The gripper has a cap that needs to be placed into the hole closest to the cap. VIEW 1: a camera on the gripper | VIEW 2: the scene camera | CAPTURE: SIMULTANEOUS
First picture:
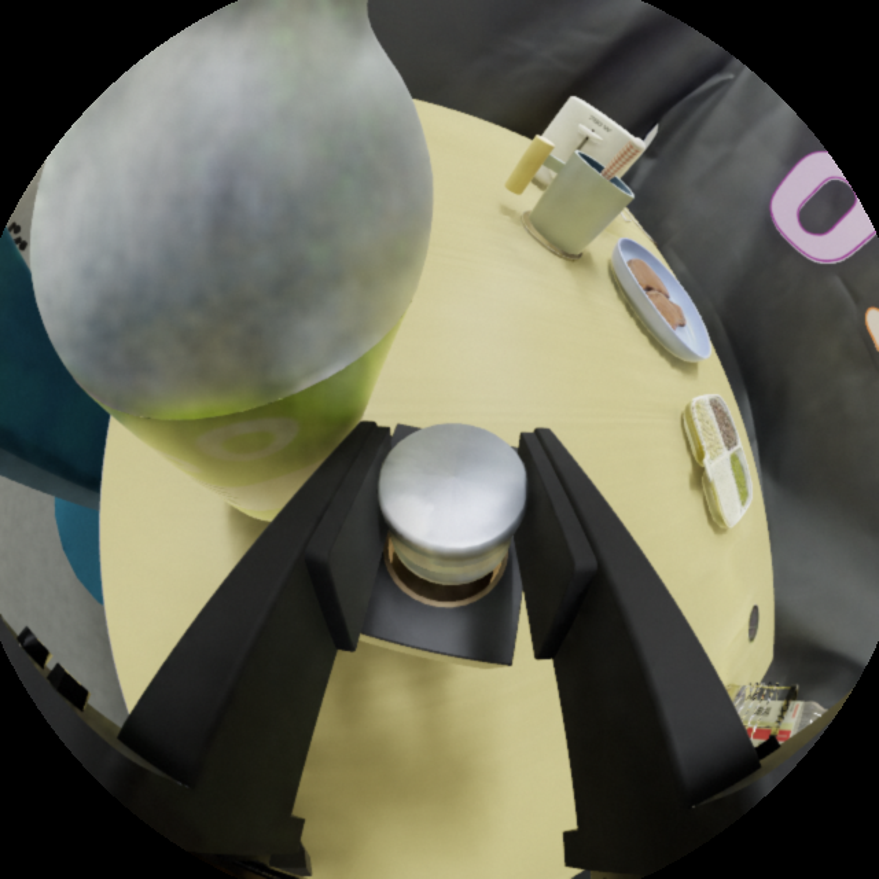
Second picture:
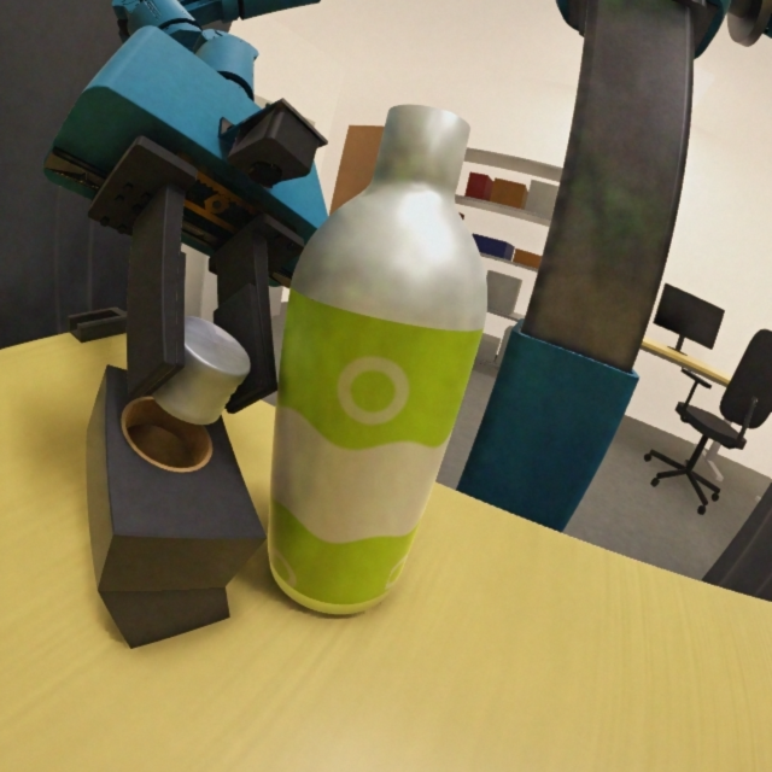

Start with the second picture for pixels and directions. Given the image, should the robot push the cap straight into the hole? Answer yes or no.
No. Tilt the cap's rear end 2.6 deg left and 2.3 deg towards the camera, pivoting on its leading end. Then push it straight in.
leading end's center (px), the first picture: (451, 528)
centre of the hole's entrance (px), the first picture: (446, 546)
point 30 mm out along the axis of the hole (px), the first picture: (456, 491)
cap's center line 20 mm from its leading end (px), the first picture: (453, 484)
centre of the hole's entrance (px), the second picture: (168, 431)
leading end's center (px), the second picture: (182, 395)
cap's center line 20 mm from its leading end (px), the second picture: (210, 348)
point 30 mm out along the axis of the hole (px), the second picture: (201, 365)
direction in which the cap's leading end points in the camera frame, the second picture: [-0.64, 0.74, 0.21]
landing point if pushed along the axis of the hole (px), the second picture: (166, 428)
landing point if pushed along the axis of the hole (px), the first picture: (446, 551)
